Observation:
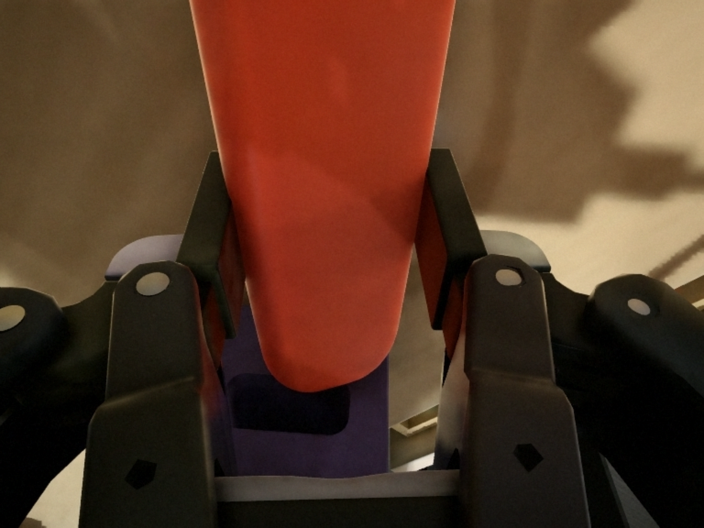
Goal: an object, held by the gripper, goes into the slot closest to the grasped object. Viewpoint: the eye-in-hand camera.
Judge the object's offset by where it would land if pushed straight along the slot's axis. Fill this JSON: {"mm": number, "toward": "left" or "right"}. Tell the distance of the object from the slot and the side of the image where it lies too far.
{"mm": 14, "toward": "right"}
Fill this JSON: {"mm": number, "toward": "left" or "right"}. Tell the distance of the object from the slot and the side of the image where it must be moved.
{"mm": 14, "toward": "left"}
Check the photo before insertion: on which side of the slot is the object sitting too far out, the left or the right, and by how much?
The right, 14 mm
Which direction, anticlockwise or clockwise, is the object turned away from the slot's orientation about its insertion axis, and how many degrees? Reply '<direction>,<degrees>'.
anticlockwise,23.0
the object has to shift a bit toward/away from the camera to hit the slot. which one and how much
toward, 4 mm
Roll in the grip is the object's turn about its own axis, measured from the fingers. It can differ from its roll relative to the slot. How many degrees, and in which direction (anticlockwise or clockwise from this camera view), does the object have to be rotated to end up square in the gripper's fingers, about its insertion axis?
16.5°, clockwise
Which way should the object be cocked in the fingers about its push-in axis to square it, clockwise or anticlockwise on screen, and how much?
clockwise, 16.5°
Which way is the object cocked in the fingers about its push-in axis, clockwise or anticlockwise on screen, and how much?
anticlockwise, 16.5°
